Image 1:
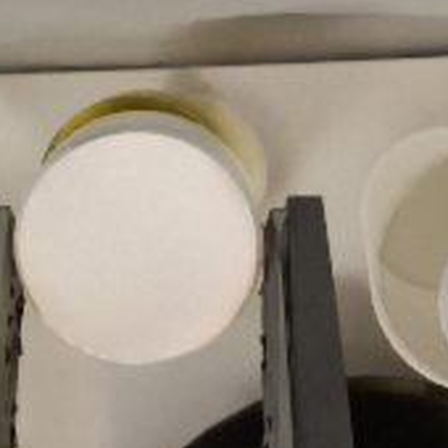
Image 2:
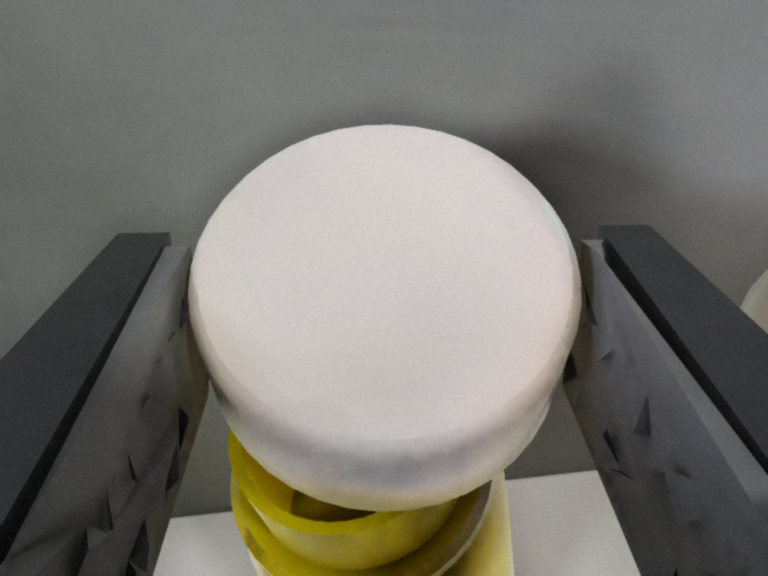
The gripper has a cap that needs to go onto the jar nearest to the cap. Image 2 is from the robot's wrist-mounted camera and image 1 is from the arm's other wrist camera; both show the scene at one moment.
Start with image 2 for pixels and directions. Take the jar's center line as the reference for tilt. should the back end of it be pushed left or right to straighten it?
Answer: left
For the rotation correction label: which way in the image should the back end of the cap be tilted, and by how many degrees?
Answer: Left, 7°
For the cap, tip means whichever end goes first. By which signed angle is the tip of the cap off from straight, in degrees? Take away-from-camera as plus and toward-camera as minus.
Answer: +9°
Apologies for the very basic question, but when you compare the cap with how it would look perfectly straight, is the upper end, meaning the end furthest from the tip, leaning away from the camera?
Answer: No
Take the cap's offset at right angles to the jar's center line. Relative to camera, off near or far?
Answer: Near
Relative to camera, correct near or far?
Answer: Far
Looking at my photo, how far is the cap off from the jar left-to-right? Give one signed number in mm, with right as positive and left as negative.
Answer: +6.6 mm
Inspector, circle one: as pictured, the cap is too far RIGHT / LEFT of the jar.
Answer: Right
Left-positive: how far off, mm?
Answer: -6.6 mm
